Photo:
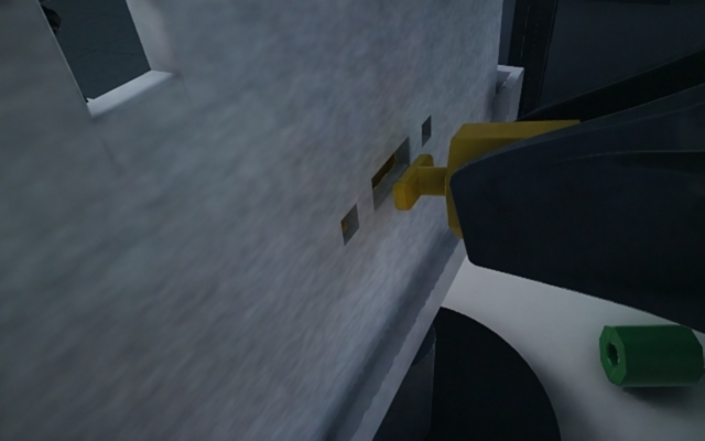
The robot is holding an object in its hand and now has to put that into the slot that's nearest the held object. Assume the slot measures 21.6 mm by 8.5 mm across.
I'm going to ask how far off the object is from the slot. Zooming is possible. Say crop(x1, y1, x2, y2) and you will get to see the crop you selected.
crop(310, 110, 470, 270)
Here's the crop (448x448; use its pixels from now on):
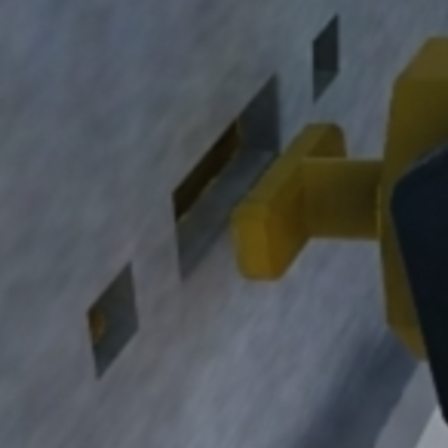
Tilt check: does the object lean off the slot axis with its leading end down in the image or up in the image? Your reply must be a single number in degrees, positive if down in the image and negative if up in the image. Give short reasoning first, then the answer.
Leading end at [269, 197]
10 mm back along its center line: [379, 200]
If it were straight, that would be at [376, 219]
The difference has a component of 19.7 px up in the image
At about 11.78 px/mm, that's 19.7 / 11.78 = 1.7 mm
Its tail end leans asin(1.7 / 10) = 10° that way, so its leading end points down in the image
=> 10
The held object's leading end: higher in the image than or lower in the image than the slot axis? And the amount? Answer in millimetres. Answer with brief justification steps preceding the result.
Leading end at [269, 197], slot at [232, 173]
Gap along the axis ≈ 4.9 mm
Pushed straight in, it lands at [219, 187]
Its miss has a component of 16.3 px down in the image
Scale that way ≈ 11.06 px/mm
Offset = 16.3 / 11.06 = 1.5 mm
=> lower, 1.5 mm
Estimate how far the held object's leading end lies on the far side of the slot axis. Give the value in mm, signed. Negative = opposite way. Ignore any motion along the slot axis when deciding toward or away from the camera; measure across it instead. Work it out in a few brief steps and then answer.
Leading end at [269, 197], slot at [232, 173]
Gap along the axis ≈ 4.9 mm
Pushed straight in, it lands at [219, 187]
Its miss has a component of 9.7 px toward the camera
Scale that way ≈ 4.17 px/mm
Offset = 9.7 / 4.17 = 2.3 mm
=> -2.3
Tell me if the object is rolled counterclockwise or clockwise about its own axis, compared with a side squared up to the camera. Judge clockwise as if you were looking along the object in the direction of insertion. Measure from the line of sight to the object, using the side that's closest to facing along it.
counterclockwise
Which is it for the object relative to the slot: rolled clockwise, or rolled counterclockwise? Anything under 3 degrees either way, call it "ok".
clockwise
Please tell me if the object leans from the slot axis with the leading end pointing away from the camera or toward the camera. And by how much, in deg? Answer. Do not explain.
0 degrees
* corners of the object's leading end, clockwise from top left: [301, 119], [309, 188], [235, 284], [223, 208]
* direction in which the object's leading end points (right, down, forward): [-0.89, -0.06, 0.45]
